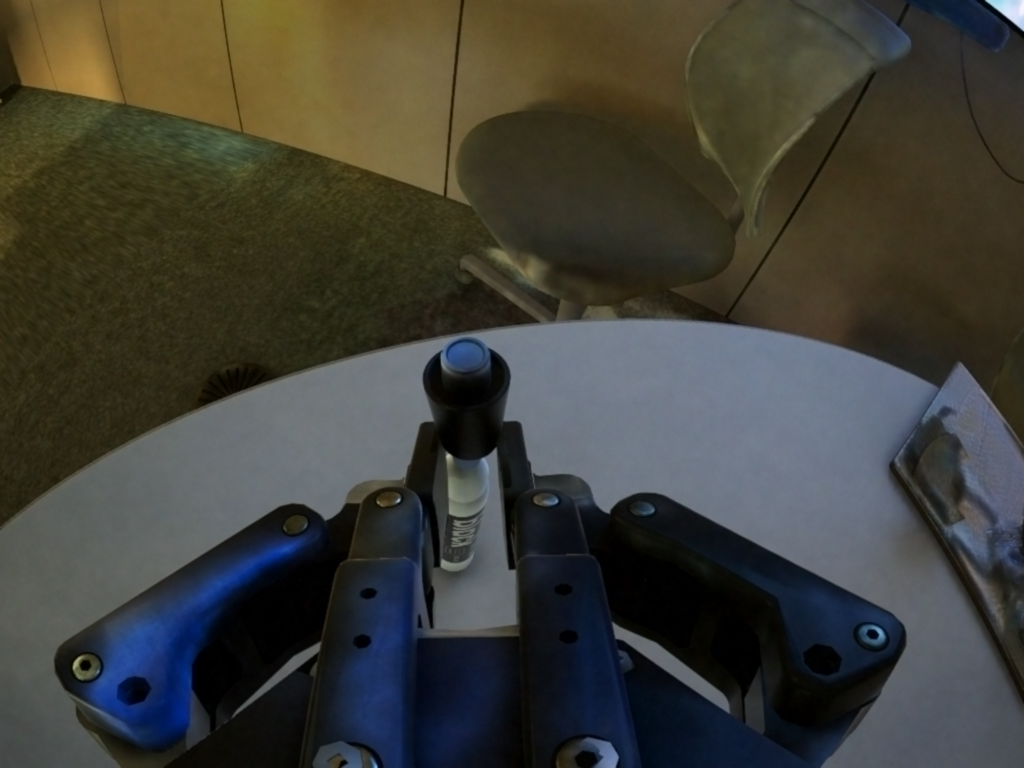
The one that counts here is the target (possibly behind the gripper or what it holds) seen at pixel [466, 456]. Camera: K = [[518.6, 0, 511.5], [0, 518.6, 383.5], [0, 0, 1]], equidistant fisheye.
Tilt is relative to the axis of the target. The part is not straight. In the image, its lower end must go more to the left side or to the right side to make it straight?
left

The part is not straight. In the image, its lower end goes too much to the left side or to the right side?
right

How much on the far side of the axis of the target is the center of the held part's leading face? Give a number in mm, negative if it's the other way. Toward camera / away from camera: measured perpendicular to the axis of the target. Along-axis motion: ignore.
-2.0

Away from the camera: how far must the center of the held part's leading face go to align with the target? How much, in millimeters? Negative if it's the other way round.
2.0

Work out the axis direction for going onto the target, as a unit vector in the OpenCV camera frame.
[-0.14, 0.54, 0.83]

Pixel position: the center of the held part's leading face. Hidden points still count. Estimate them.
(469, 435)

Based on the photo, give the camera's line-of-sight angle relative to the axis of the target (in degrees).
25

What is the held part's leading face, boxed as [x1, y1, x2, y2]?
[439, 410, 500, 461]

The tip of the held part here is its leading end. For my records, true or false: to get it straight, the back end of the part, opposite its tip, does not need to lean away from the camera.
True

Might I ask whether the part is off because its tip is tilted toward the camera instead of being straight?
Yes

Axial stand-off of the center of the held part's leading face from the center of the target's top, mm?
16.9 mm

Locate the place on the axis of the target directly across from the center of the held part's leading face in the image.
(470, 428)

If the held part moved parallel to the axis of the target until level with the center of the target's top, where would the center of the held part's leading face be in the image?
(465, 462)

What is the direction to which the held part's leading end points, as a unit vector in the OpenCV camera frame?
[-0.03, 0.63, 0.78]
